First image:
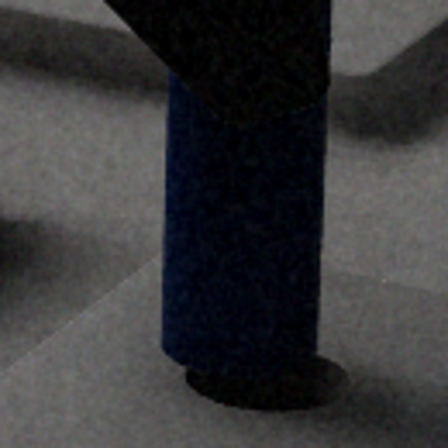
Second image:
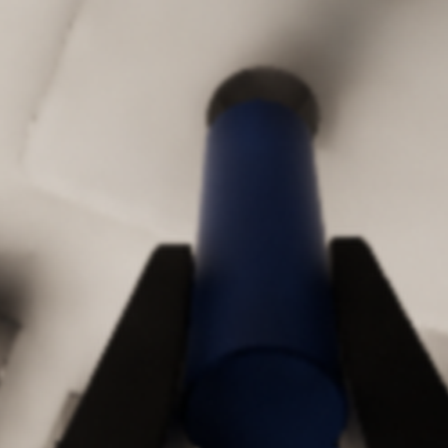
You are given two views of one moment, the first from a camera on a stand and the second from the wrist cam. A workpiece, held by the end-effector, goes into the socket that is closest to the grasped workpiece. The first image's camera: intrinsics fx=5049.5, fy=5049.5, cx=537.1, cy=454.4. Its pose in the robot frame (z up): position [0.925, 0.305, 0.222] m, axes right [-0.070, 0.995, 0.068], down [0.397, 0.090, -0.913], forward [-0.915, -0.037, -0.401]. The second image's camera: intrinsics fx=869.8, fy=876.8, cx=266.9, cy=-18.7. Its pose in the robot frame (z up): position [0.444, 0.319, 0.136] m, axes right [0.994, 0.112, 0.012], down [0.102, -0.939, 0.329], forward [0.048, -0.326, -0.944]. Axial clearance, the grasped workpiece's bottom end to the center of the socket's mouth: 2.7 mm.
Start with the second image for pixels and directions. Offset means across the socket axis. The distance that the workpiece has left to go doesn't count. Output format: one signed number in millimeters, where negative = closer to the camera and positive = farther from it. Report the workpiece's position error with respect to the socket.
3.2
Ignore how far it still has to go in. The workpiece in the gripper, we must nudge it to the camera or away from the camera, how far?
To the camera, 3.2 mm.
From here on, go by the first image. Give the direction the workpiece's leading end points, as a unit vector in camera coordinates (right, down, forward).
[-0.06, 0.91, 0.41]
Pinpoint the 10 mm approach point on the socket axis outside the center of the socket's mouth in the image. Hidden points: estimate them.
(273, 287)
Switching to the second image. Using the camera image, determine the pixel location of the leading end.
(258, 147)
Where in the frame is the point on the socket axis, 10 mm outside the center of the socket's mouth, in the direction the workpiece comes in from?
(264, 153)
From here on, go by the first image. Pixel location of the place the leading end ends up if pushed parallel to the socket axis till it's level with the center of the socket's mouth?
(237, 373)
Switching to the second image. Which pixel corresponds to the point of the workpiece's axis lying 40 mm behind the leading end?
(263, 346)
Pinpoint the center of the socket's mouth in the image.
(263, 118)
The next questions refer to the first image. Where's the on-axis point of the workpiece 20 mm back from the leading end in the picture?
(245, 166)
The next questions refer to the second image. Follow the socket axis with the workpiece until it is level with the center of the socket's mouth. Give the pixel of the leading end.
(258, 137)
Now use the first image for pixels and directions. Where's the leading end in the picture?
(239, 349)
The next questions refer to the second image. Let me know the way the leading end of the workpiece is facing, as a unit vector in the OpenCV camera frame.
[-0.02, -0.34, 0.94]
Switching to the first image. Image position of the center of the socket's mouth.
(268, 377)
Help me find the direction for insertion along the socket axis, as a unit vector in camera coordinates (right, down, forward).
[-0.07, 0.91, 0.40]
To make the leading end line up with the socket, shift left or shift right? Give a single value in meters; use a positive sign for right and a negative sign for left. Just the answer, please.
0.0032
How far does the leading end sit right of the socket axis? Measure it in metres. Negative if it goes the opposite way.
-0.0032
